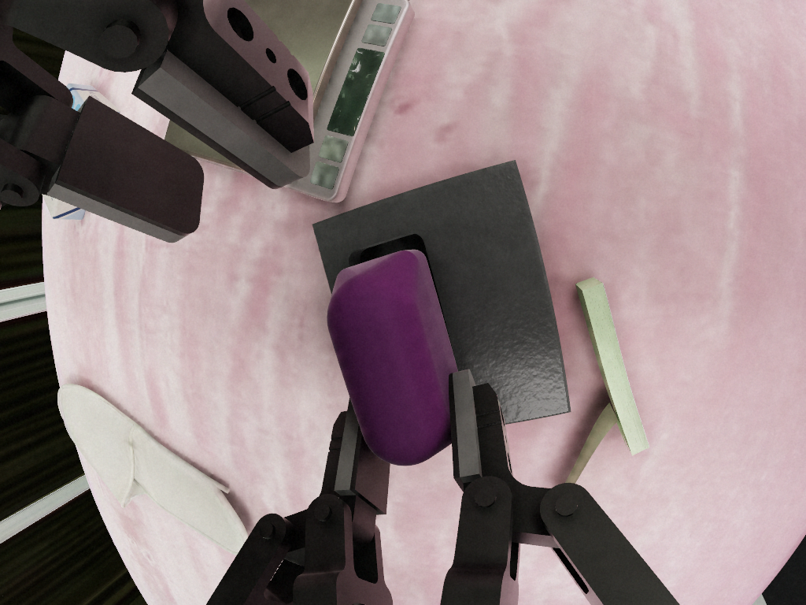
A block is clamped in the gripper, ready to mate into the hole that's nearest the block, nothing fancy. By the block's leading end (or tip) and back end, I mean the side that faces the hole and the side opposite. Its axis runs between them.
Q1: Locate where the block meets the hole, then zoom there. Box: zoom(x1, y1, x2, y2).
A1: zoom(230, 160, 550, 480)
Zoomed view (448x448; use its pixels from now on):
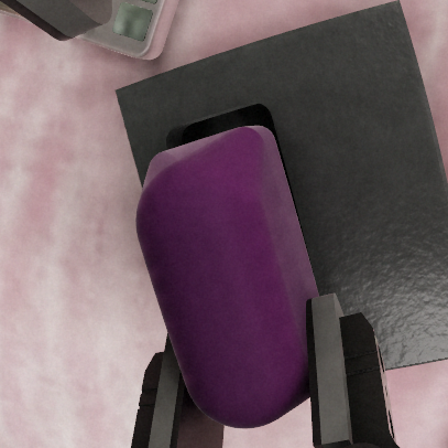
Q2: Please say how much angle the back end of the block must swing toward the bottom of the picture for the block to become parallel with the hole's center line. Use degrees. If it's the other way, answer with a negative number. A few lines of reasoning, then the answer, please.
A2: Leading end at (254, 258)
30 mm back along its center line: (224, 296)
If it were straight, that would be at (216, 299)
The difference has a component of 4.0 px toward the top of the picture
At about 4.59 px/mm, that's 4.0 / 4.59 = 0.9 mm
Its back end leans asin(0.9 / 30) = 2° that way, so its leading end points toward the bottom of the picture
Final answer: 2
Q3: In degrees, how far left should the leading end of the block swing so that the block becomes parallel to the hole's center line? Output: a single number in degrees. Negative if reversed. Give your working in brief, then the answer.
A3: Leading end at (254, 258)
30 mm back along its center line: (224, 296)
If it were straight, that would be at (216, 299)
The difference has a component of 8.2 px right
At about 4.72 px/mm, that's 8.2 / 4.72 = 1.7 mm
Its back end leans asin(1.7 / 30) = 3° that way, so its leading end points left
Final answer: -3
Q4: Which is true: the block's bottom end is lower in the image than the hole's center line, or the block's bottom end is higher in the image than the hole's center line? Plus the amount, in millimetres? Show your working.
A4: Leading end at (254, 258), hole at (245, 235)
Gap along the axis ≈ 8.1 mm
Pushed straight in, it lands at (261, 249)
Its miss has a component of 13.2 px toward the bottom of the picture
Scale that way ≈ 3.59 px/mm
Offset = 13.2 / 3.59 = 3.7 mm
Final answer: 3.7 mm lower
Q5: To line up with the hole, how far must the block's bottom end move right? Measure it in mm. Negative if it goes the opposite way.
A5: -4.4
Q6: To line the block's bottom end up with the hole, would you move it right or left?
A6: left
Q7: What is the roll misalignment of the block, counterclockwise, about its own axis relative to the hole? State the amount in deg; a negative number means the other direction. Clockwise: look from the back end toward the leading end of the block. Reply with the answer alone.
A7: 1
